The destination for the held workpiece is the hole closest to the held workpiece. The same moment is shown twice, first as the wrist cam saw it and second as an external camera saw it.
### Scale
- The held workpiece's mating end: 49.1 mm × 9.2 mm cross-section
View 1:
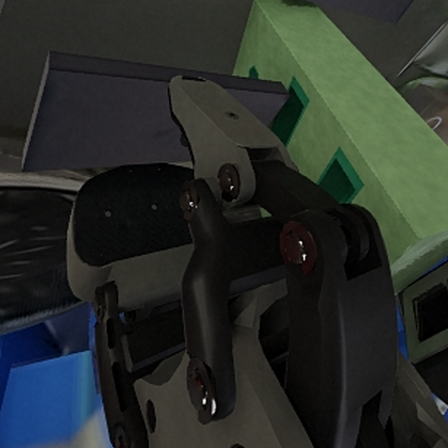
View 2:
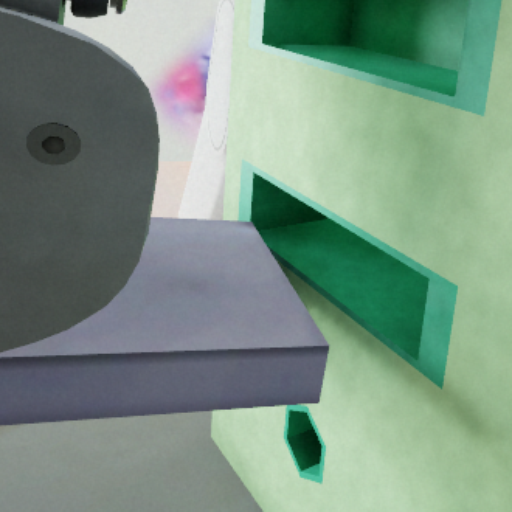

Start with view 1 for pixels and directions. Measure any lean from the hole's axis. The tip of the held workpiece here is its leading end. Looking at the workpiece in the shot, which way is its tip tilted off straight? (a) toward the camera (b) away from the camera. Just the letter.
b

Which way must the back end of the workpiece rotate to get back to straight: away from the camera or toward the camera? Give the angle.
Away from the camera, 15°

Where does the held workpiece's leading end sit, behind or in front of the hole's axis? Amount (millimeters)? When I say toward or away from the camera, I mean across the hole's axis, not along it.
3.7 mm behind

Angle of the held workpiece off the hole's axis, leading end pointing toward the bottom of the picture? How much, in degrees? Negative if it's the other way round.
+5

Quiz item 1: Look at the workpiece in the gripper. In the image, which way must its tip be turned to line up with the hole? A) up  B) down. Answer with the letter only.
A
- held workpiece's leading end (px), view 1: (262, 121)
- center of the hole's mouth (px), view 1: (280, 132)
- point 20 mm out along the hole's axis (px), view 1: (245, 137)
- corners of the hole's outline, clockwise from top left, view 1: (291, 85), (304, 106), (271, 173), (262, 152)
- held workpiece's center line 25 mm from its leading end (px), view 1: (222, 121)
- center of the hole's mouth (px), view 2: (322, 250)
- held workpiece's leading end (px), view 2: (279, 295)
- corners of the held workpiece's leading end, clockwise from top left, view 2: (251, 221), (329, 345), (319, 403), (245, 262)
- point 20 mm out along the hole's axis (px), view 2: (219, 271)
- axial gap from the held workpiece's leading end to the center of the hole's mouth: 7.9 mm
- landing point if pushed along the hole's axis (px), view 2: (316, 286)
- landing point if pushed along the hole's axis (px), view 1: (275, 120)
